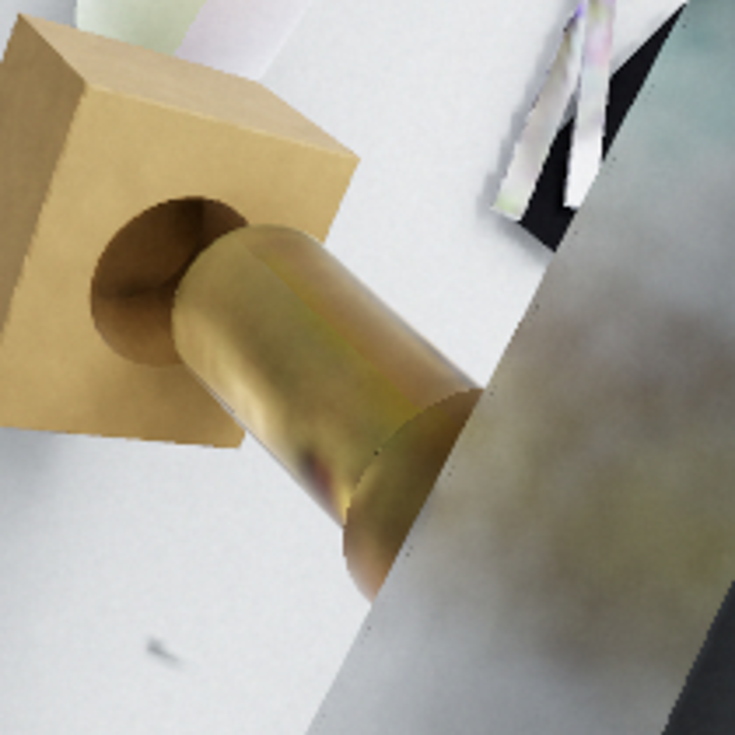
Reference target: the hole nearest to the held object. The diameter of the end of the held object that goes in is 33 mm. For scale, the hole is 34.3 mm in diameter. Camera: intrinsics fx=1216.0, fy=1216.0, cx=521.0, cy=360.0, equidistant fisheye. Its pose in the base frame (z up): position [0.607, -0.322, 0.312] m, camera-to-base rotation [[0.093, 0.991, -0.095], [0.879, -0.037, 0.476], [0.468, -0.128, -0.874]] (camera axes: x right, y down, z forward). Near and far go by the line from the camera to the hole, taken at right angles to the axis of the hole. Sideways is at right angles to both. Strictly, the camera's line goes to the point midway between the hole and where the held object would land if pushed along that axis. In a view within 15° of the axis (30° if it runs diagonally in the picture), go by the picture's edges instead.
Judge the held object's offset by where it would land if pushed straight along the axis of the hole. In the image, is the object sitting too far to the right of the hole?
Yes
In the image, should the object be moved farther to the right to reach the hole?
No
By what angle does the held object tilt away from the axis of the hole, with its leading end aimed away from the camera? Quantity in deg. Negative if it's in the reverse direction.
+5
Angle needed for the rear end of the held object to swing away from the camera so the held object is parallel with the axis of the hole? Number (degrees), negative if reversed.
+5
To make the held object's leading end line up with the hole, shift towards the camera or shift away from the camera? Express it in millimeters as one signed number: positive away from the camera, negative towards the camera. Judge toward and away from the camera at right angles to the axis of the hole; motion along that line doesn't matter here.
-8.3
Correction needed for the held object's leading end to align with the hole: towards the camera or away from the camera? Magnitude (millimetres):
8.3 mm towards
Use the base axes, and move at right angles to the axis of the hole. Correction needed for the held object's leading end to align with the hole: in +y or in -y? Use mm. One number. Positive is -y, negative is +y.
+11.1
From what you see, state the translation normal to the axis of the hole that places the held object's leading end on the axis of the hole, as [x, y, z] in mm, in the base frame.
[0.4, -11.1, 2.3]
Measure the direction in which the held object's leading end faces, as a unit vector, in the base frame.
[-0.54, -0.14, -0.83]
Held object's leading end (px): (252, 304)
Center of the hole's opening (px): (177, 284)
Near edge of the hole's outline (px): (124, 224)
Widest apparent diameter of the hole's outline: 187 px
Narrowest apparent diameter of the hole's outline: 152 px
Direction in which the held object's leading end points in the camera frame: [-0.56, -0.42, 0.71]
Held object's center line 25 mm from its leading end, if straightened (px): (315, 372)
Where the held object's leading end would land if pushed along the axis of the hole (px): (232, 283)
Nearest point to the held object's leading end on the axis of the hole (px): (196, 306)
